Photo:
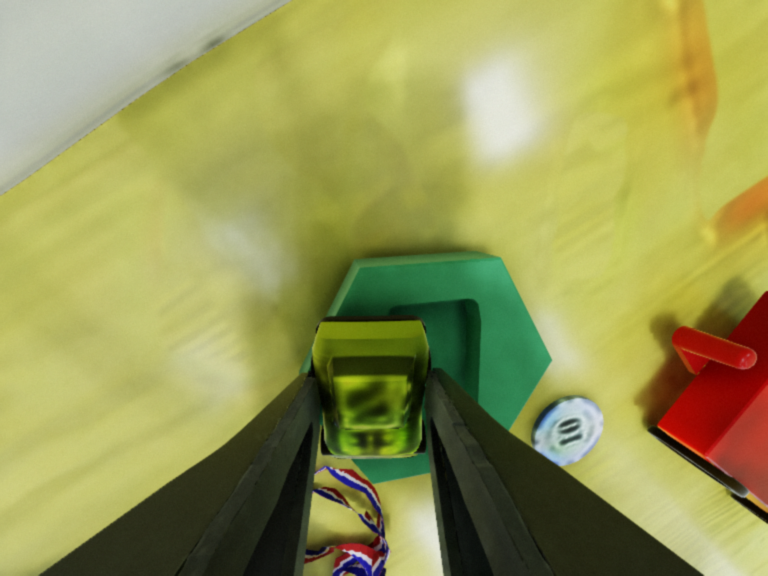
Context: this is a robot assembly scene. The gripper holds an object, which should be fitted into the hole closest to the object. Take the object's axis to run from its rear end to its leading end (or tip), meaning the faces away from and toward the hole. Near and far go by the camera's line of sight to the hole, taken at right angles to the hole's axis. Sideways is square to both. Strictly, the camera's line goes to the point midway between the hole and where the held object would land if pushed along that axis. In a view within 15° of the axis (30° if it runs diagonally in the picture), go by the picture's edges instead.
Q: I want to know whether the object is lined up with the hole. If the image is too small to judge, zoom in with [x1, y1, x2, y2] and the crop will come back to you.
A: [150, 136, 590, 576]
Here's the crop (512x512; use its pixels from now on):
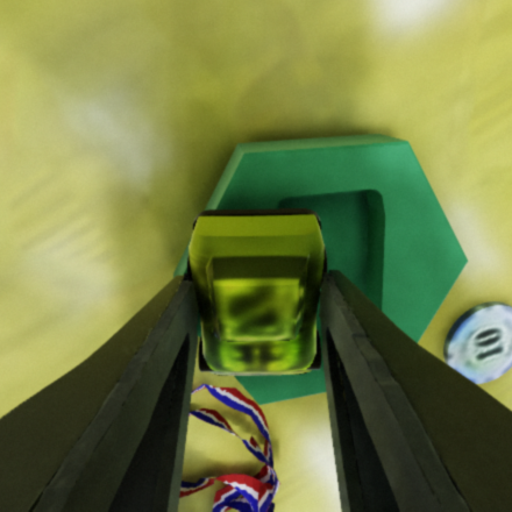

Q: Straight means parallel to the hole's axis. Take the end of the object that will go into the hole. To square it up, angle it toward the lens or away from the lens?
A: Away from the lens

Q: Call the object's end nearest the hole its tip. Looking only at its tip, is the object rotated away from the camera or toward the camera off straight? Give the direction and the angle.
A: Toward the camera, 5.3°

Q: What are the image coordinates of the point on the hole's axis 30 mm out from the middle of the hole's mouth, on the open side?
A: x=372, y=344

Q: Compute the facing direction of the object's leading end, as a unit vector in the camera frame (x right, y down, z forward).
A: [-0.02, -0.40, 0.92]

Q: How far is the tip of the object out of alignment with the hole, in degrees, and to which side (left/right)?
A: 12.9 degrees, right

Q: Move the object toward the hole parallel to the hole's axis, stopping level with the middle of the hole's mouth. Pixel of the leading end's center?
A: x=255, y=280

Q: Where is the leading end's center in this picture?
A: x=259, y=294

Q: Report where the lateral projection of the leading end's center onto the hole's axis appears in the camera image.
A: x=339, y=294

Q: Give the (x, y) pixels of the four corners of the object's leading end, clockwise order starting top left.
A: x=190, y=207, x=324, y=206, x=315, y=363, x=207, y=365

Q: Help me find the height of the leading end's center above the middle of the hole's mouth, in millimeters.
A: 8 mm

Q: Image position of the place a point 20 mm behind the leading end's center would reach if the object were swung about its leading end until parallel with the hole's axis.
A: x=272, y=341

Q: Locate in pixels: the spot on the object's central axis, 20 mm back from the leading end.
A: x=258, y=353

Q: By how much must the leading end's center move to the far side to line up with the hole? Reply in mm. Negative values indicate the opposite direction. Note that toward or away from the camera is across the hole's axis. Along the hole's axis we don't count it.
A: 13

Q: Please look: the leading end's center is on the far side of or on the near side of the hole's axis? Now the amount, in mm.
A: near side, 13 mm

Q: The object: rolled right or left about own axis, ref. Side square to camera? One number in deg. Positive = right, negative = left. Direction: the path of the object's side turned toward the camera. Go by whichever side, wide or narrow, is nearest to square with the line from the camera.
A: -2.3

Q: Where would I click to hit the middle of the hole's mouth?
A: x=330, y=281
